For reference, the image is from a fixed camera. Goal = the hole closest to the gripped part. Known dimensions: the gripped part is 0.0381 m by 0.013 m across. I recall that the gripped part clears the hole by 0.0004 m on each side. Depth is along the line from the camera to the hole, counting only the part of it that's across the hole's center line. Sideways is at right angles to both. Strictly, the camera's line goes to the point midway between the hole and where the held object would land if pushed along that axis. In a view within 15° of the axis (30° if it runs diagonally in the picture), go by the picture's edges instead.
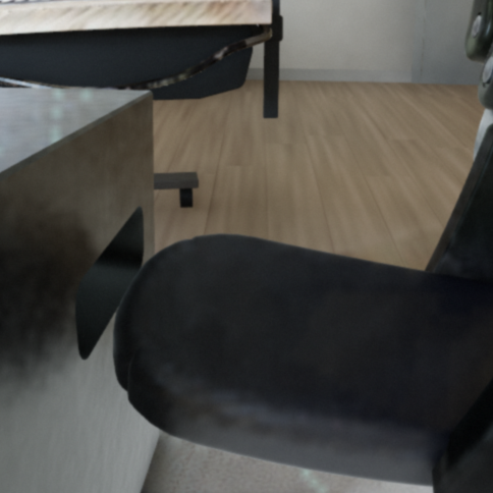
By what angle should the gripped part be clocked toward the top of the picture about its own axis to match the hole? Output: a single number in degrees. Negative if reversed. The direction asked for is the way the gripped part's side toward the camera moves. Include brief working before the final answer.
Across its leading end, its midline runs from [103, 344] to [145, 268]
Matched to the hole, that would run from [104, 333] to [144, 279]
So it's rolled about 14° toward the bottom of the picture
Answer: 14
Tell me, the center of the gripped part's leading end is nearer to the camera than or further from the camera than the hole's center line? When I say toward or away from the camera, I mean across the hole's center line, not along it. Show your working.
Leading end at [126, 304], hole at [116, 273]
Gap along the axis ≈ 4.1 mm
Pushed straight in, it lands at [101, 301]
Its miss has a component of 11.3 px nearer to the camera
Scale that way ≈ 1.72 px/mm
Offset = 11.3 / 1.72 = 6.6 mm
Answer: Nearer
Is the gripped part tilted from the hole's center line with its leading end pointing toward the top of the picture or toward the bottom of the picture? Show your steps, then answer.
Leading end at [126, 304]
50 mm back along its center line: [436, 371]
If it were straight, that would be at [444, 317]
The difference has a component of 54.0 px toward the bottom of the picture
At about 6.3 px/mm, that's 54.0 / 6.3 = 8.6 mm
Its back end leans asin(8.6 / 50) = 10° that way, so its leading end points toward the top of the picture
Answer: Up
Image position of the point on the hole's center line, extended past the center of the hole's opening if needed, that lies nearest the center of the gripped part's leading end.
[139, 275]
